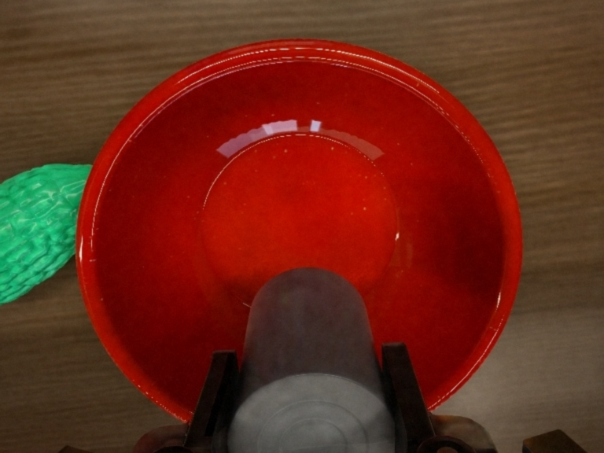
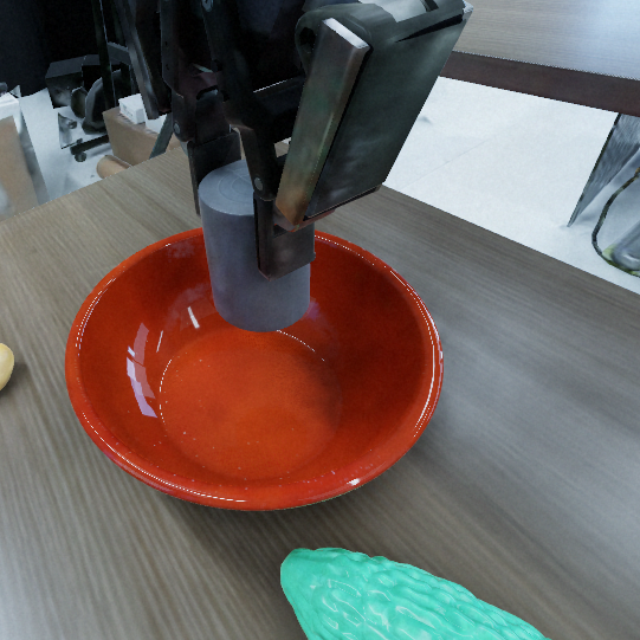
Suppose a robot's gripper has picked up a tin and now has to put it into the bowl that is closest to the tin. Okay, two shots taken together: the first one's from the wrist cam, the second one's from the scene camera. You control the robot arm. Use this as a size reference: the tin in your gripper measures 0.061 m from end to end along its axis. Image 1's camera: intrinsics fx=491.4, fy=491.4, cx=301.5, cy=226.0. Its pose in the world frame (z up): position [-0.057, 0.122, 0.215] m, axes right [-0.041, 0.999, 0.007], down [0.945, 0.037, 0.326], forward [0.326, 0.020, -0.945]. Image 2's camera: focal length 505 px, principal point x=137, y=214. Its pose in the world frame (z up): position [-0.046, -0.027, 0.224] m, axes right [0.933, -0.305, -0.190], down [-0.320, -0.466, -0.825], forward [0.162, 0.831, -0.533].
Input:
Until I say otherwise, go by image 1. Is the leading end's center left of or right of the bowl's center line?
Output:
right

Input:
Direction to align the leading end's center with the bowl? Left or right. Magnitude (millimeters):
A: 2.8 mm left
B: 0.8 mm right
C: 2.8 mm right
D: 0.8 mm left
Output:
A

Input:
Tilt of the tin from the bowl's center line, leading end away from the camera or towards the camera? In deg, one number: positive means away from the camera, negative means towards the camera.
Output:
-0.6

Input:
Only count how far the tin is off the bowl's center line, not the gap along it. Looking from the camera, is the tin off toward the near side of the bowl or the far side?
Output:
Far side

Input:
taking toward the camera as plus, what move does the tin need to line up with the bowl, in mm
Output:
+14.6 mm
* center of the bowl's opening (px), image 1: x=299, y=277
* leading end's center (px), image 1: x=308, y=320
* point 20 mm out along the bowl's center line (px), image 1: x=300, y=304
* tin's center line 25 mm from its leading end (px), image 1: x=309, y=361
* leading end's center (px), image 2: x=260, y=297
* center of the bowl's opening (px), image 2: x=237, y=321
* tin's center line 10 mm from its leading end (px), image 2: x=259, y=281
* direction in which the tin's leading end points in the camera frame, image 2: [0.18, 0.83, 0.53]
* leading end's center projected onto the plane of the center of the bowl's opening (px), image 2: x=261, y=305
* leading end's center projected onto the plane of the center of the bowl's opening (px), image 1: x=308, y=313

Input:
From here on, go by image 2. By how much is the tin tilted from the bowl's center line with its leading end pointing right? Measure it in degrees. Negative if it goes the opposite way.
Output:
-0.6

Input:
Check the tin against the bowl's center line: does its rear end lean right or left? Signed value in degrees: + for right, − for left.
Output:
0.6
